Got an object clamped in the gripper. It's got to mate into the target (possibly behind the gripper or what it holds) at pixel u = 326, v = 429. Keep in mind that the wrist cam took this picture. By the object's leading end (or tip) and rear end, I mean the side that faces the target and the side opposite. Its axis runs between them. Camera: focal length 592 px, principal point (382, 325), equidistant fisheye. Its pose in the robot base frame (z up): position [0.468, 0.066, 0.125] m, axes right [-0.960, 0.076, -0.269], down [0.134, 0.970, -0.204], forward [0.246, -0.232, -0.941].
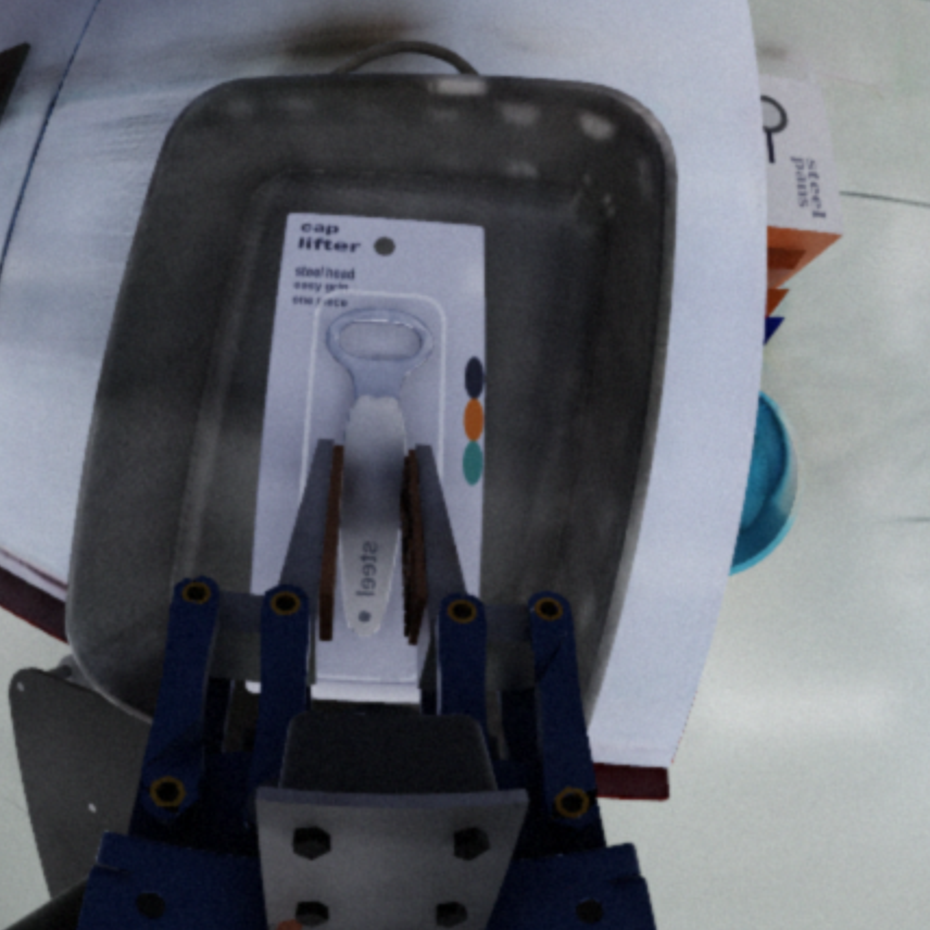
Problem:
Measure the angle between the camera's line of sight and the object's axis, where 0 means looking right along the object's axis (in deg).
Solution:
7°

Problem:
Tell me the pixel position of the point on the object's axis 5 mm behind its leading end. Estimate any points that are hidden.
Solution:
(373, 447)

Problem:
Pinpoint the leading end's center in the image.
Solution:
(373, 449)

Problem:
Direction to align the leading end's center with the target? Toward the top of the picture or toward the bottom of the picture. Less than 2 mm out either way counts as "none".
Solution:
Up

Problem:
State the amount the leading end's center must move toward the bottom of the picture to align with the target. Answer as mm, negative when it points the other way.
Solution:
-5.4

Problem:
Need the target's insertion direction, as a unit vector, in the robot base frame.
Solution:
[0.00, 0.00, -1.00]

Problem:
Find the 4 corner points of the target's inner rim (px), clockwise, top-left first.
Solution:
(187, 88), (665, 98), (534, 844), (66, 669)

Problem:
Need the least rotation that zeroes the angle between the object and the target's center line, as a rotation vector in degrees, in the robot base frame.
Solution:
[-5, 19, 0]

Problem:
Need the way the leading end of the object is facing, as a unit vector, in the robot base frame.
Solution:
[0.32, 0.08, -0.94]

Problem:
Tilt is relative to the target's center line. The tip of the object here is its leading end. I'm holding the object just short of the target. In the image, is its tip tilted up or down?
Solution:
Down

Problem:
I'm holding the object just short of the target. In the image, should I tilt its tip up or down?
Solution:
Up

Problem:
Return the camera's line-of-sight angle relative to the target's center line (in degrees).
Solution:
21°

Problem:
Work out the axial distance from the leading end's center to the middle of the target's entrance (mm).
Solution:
31.2 mm

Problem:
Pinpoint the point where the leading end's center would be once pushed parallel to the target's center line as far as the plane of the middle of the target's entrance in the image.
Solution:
(397, 449)

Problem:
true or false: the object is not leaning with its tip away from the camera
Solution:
false

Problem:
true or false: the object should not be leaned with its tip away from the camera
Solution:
true

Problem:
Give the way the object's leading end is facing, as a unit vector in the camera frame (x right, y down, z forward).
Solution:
[-0.05, 0.32, 0.95]

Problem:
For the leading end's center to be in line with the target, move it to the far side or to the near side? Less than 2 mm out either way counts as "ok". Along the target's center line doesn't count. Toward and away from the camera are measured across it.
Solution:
Far side

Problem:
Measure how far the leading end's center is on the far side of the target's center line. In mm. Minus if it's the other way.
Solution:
-27.9

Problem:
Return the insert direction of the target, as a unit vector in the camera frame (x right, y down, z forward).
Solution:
[0.27, 0.20, 0.94]

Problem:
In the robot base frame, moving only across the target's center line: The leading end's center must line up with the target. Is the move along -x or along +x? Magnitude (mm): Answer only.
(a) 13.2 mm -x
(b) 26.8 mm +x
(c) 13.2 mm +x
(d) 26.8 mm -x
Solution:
b
